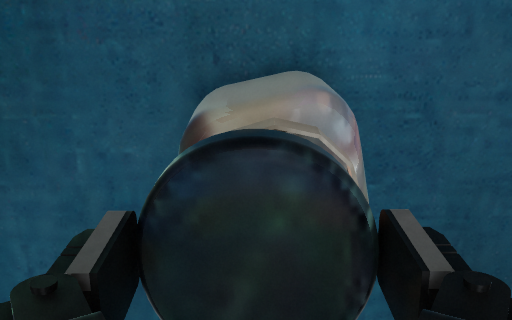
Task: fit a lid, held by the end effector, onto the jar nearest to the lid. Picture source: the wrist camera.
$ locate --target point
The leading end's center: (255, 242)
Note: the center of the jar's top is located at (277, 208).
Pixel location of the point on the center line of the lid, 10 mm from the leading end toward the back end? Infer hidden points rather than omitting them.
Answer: (255, 257)

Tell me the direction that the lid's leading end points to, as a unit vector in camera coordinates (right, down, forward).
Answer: [0.00, -0.28, 0.96]

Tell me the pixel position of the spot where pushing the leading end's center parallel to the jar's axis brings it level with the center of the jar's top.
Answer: (255, 196)

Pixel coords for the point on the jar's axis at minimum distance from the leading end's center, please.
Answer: (282, 256)

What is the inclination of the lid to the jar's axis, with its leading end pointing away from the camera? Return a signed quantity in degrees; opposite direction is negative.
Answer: 2

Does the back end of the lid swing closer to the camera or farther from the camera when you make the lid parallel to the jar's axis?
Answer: farther

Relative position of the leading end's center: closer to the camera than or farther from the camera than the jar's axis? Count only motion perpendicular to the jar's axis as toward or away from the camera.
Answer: closer

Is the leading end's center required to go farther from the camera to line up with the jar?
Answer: yes
